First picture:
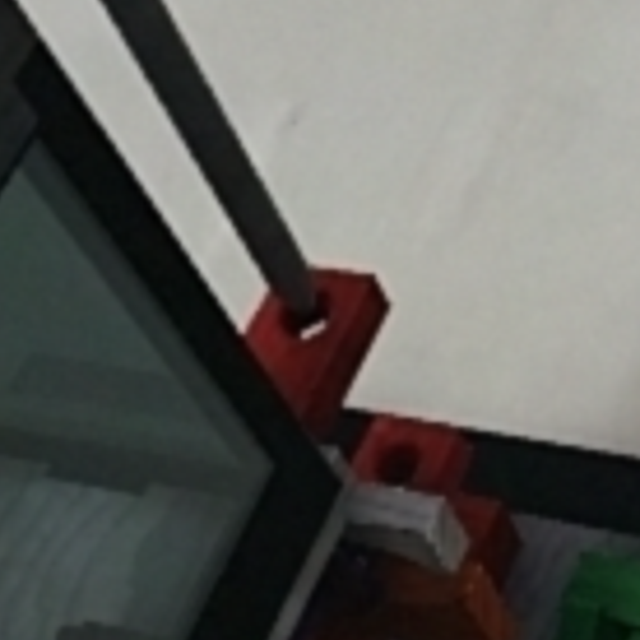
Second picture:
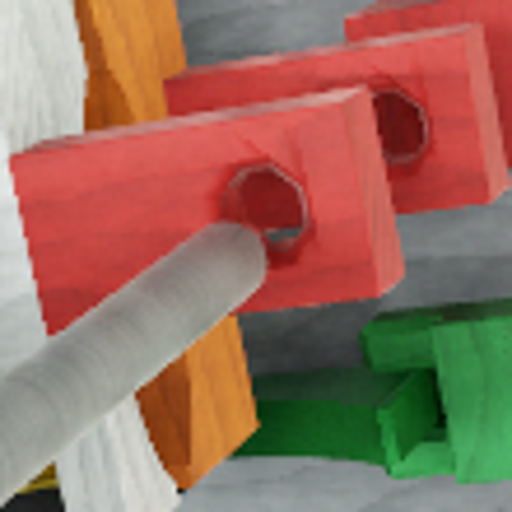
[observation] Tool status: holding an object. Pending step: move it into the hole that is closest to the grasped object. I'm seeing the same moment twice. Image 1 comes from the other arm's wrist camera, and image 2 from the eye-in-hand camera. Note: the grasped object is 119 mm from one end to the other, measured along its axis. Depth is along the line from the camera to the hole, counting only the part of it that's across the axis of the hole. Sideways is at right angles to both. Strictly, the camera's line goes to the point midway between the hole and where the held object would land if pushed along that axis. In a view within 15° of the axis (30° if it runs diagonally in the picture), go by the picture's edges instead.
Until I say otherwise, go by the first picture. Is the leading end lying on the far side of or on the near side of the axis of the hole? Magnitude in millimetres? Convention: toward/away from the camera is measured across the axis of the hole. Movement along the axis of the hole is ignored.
near side, 2.2 mm
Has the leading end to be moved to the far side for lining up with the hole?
yes
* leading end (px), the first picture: (306, 307)
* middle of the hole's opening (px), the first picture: (303, 314)
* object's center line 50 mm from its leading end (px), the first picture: (178, 82)
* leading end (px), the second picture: (247, 245)
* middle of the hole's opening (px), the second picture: (257, 215)
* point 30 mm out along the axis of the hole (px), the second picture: (148, 289)
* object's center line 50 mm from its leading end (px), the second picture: (56, 395)
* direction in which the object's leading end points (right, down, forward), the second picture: [0.46, -0.27, 0.85]
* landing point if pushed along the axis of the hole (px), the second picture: (256, 238)
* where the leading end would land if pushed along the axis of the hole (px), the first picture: (313, 318)
